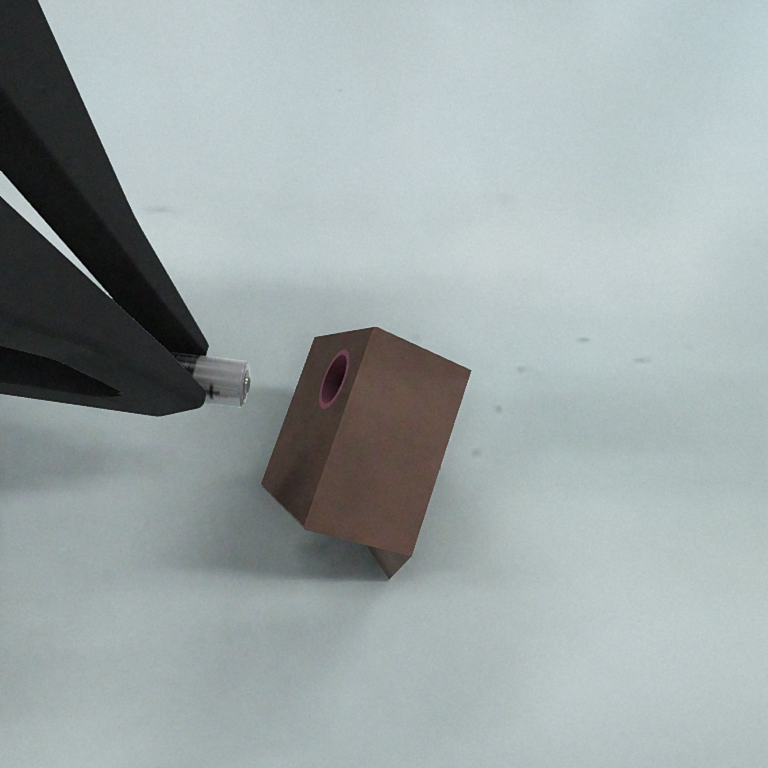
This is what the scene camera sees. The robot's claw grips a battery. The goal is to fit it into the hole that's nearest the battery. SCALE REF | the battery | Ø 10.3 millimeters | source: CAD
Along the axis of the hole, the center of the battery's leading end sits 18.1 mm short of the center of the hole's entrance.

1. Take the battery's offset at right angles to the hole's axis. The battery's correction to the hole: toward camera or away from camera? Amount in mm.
Away from camera, 1.4 mm.
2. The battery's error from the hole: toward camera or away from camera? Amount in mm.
Toward camera, 1.4 mm.
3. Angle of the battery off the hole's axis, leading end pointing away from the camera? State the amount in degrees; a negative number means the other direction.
-19.4
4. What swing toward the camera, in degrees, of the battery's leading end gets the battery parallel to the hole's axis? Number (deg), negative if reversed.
-19.4
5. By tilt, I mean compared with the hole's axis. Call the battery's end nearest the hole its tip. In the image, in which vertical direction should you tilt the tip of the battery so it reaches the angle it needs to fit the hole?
Down
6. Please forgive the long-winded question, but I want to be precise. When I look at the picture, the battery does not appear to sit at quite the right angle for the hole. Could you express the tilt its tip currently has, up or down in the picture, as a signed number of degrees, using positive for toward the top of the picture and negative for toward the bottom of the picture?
+13.9°
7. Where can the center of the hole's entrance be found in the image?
(333,378)
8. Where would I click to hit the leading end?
(249,385)
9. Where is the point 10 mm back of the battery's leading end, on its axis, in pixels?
(202,379)
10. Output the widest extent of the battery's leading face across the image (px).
47 px
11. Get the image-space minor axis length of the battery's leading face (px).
8 px
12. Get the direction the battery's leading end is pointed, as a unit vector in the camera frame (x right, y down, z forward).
[0.99, 0.12, 0.10]
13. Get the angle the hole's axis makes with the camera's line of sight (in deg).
71.0 deg
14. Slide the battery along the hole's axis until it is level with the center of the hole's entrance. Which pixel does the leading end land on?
(323,411)
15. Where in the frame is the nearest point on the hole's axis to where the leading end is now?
(261,350)
